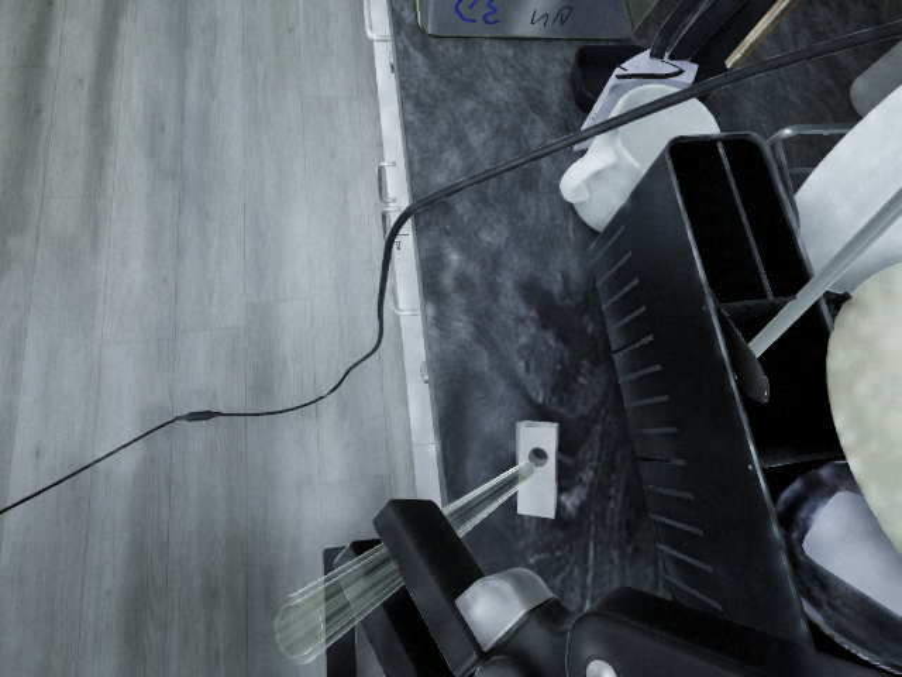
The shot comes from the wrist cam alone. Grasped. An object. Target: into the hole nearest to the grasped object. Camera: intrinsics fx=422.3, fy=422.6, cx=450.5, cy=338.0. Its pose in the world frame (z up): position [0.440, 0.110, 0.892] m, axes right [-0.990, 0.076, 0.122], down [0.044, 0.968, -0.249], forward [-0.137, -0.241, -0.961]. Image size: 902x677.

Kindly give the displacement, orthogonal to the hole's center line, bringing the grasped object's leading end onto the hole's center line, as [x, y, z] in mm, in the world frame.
[-4.7, -5.0, 2.8]
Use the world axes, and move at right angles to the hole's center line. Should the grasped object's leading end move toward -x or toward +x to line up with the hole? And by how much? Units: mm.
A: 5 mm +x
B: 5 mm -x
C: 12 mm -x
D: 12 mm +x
B
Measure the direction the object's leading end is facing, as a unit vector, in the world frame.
[-0.47, -0.04, -0.88]
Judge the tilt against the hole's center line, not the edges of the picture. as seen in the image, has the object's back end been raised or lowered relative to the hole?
it's been raised.
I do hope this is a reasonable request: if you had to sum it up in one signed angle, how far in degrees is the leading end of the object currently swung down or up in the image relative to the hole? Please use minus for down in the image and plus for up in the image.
-4°
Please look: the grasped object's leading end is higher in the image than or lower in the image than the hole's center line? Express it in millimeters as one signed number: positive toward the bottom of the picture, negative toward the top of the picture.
6
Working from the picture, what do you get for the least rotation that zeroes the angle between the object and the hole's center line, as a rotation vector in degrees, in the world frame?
[-4, -3, 2]
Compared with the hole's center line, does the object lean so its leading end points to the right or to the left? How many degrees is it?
right, 4°
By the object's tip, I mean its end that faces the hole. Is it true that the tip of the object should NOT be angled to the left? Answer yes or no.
no
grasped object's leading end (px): (528, 469)
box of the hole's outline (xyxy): [528, 447, 547, 467]
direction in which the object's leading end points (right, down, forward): [0.35, 0.16, 0.92]
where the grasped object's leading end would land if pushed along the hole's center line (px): (530, 465)
